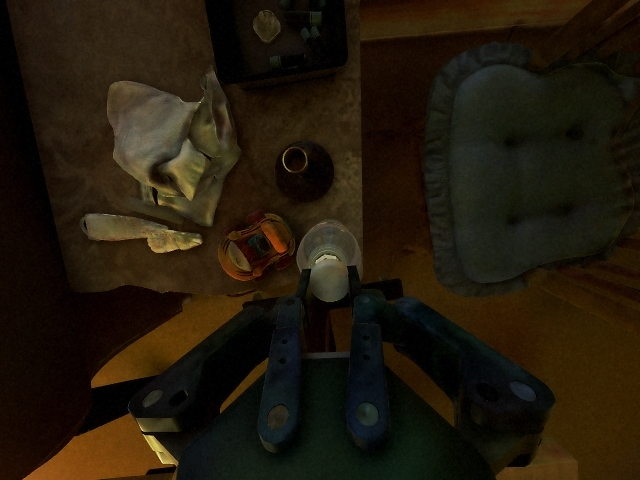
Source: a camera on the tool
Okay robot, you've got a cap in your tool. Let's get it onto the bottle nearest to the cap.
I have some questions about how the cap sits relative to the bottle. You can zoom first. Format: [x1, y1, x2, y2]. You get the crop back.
[280, 230, 380, 330]
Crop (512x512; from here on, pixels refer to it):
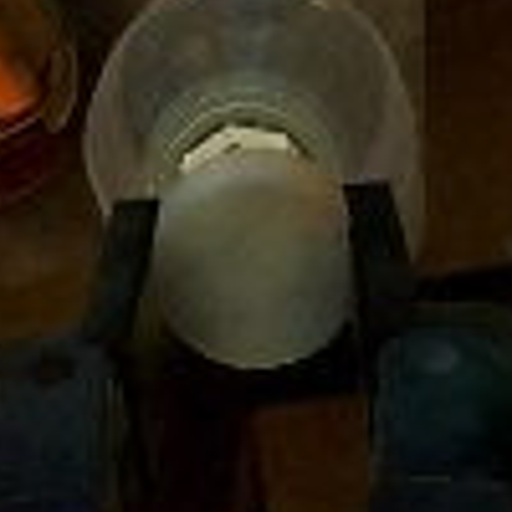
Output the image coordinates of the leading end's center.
(256, 242)
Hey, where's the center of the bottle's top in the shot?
(245, 207)
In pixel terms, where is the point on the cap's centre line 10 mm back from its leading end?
(255, 273)
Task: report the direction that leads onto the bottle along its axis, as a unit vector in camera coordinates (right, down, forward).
[0.05, -0.14, 0.99]
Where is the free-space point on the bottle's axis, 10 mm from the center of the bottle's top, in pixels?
(244, 226)
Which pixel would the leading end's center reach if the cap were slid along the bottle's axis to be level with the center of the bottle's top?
(256, 209)
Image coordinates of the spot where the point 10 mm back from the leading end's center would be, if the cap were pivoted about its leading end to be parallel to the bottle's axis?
(255, 266)
